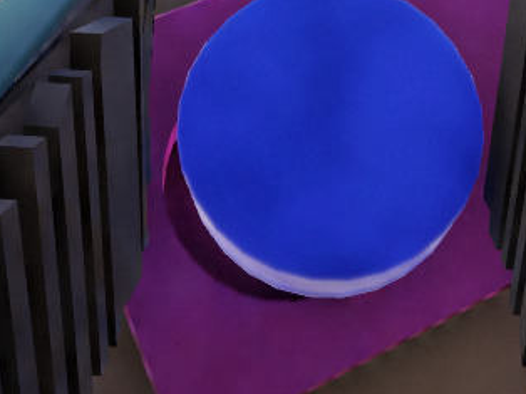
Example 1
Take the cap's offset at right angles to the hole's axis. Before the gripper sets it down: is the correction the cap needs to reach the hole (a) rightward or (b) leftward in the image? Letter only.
b

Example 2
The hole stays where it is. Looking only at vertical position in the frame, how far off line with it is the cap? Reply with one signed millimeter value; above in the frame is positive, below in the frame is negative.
-2.7 mm

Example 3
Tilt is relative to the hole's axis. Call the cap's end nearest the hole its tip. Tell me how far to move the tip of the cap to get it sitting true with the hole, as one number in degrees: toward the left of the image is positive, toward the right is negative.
7°
